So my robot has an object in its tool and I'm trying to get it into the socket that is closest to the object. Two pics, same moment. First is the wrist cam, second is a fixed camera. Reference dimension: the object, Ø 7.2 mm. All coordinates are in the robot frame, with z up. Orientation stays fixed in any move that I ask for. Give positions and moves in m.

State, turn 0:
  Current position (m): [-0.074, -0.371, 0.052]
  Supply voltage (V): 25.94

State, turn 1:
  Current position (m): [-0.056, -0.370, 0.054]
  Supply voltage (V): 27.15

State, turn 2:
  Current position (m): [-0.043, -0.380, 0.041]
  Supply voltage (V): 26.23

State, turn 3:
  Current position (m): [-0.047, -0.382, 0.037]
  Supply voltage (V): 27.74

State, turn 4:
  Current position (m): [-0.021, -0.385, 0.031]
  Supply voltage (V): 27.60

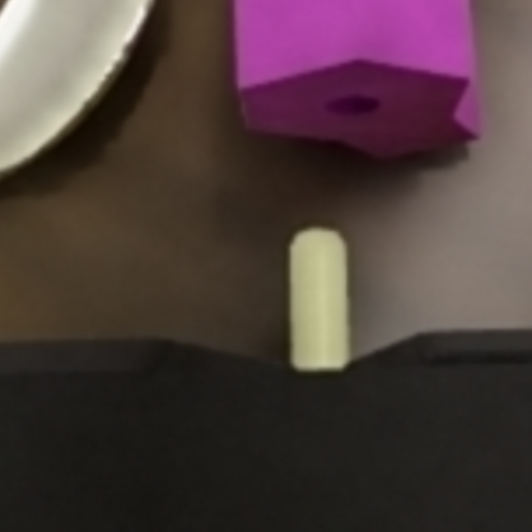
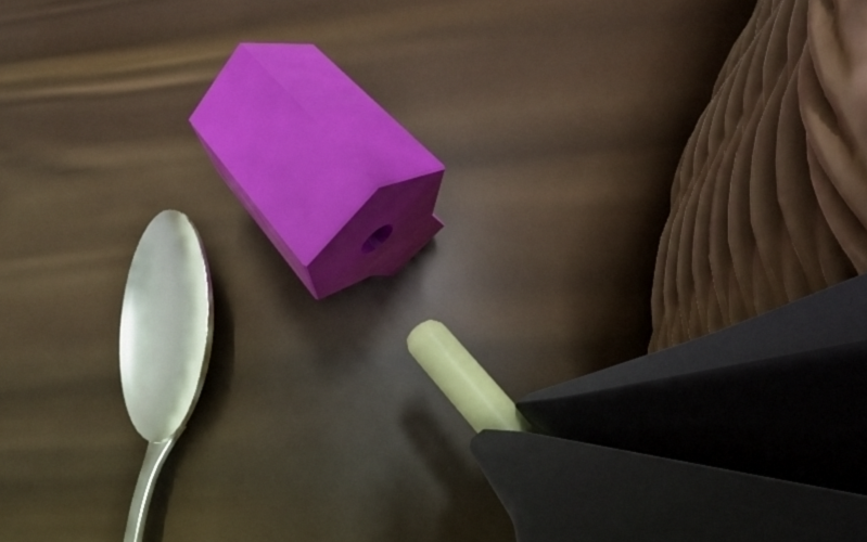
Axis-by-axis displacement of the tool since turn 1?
[0.035, -0.015, -0.023]
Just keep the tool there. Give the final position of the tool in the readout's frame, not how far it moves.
[-0.021, -0.385, 0.031]
